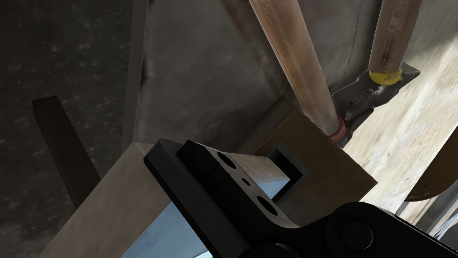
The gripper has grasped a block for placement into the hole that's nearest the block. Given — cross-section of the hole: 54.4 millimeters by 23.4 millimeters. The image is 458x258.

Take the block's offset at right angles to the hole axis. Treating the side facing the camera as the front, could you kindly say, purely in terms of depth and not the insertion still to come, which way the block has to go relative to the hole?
Toward the front
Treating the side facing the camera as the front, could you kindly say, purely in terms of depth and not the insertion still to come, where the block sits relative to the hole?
Behind it
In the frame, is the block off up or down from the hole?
down
